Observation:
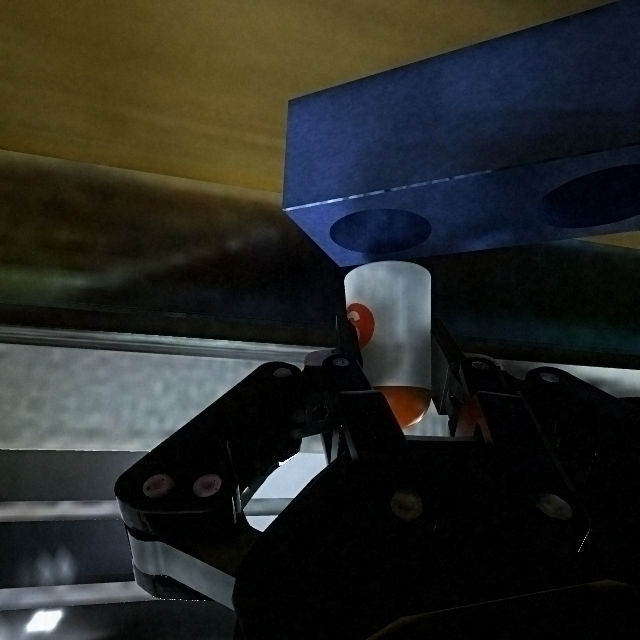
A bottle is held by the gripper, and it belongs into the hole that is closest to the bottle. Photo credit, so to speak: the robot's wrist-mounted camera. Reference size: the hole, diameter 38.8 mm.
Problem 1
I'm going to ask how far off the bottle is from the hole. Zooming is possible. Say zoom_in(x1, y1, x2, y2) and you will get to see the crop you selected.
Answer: zoom_in(280, 180, 560, 460)
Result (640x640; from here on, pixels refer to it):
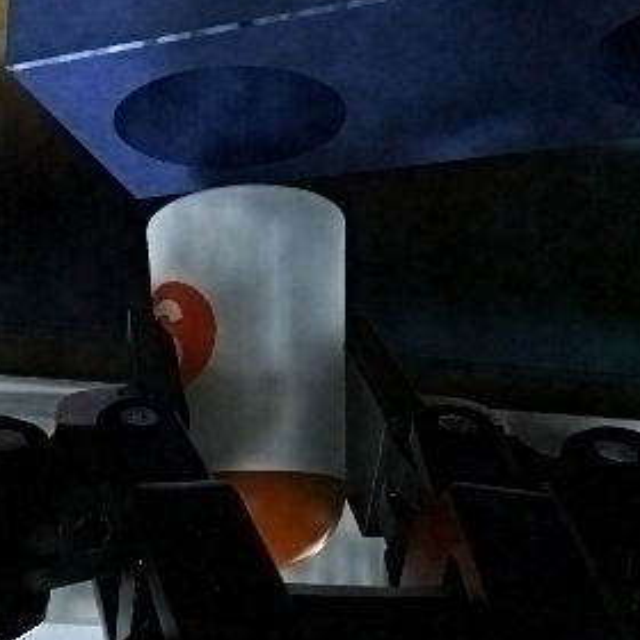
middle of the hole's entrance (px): [227, 122]
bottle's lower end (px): [244, 225]
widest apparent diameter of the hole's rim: 233 px
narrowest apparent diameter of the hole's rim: 102 px
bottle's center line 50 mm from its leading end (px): [254, 509]
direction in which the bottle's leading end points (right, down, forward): [0.02, -0.95, 0.31]
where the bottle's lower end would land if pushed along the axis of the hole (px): [243, 154]
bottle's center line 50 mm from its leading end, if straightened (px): [246, 511]

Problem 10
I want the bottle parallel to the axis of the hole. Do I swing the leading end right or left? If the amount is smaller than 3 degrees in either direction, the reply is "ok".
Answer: ok

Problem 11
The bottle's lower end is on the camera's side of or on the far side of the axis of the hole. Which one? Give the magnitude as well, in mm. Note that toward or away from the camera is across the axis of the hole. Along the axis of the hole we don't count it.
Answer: far side, 13.3 mm

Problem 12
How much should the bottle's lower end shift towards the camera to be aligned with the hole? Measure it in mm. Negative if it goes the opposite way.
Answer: 13.3

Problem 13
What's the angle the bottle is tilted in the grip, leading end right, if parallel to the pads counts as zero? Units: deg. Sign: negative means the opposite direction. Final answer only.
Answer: 0

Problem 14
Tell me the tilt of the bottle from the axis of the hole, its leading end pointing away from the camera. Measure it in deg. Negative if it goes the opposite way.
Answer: 4

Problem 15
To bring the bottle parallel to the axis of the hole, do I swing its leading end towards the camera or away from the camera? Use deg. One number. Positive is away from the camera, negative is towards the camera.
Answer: -4
